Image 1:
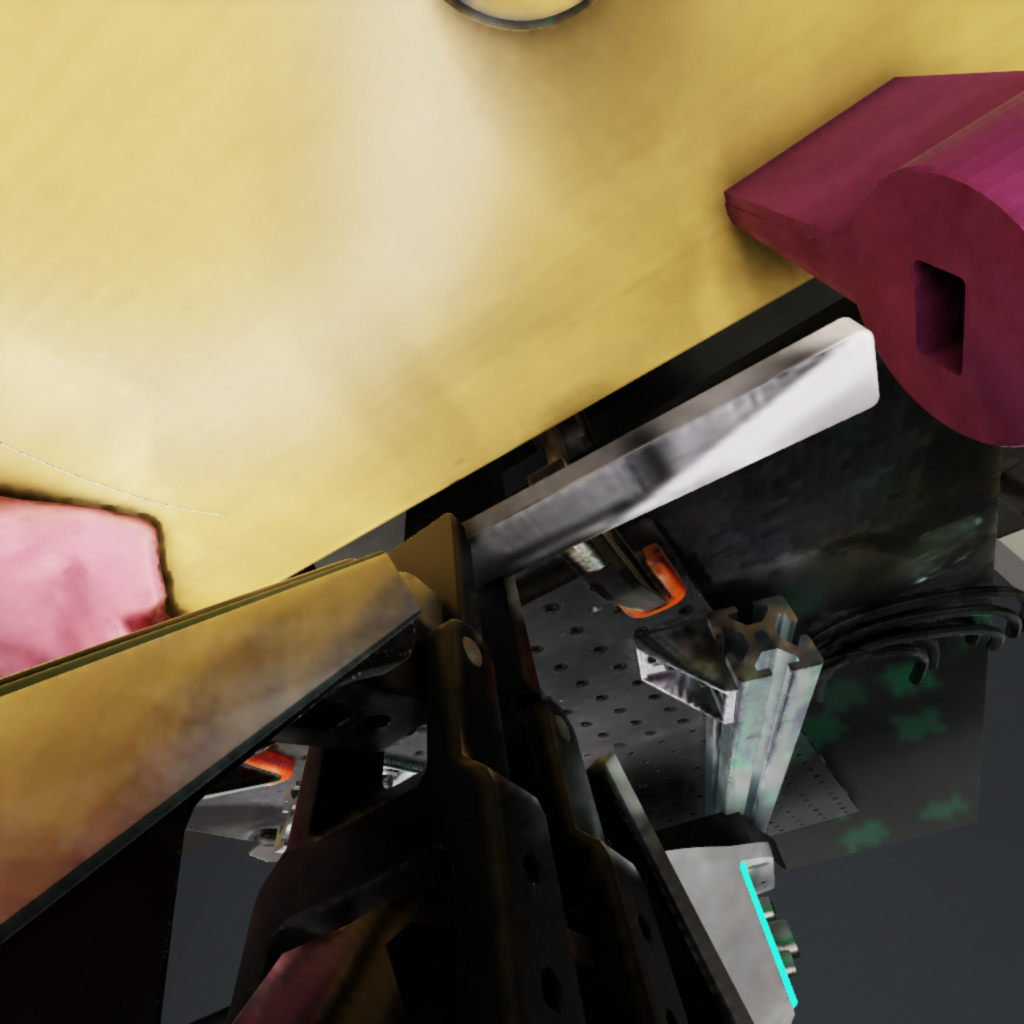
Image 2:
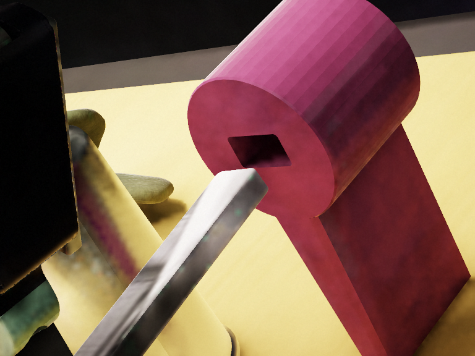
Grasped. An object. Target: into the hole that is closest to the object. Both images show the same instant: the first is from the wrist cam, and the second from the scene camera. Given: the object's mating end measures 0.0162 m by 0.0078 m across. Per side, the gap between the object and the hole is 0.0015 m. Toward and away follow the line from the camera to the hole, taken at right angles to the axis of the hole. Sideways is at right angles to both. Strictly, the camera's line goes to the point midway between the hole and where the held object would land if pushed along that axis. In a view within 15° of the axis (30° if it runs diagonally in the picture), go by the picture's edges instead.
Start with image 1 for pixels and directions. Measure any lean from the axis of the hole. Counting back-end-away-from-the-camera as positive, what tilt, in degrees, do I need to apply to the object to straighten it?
-3.5 degrees
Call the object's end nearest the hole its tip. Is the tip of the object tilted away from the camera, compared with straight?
No
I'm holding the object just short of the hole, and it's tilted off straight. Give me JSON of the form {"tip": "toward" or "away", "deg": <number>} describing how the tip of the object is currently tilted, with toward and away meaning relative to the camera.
{"tip": "toward", "deg": 3.5}
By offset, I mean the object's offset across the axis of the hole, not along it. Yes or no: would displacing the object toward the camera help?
Yes
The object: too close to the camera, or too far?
Too far
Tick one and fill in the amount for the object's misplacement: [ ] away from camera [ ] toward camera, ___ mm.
Away from camera, 2.1 mm
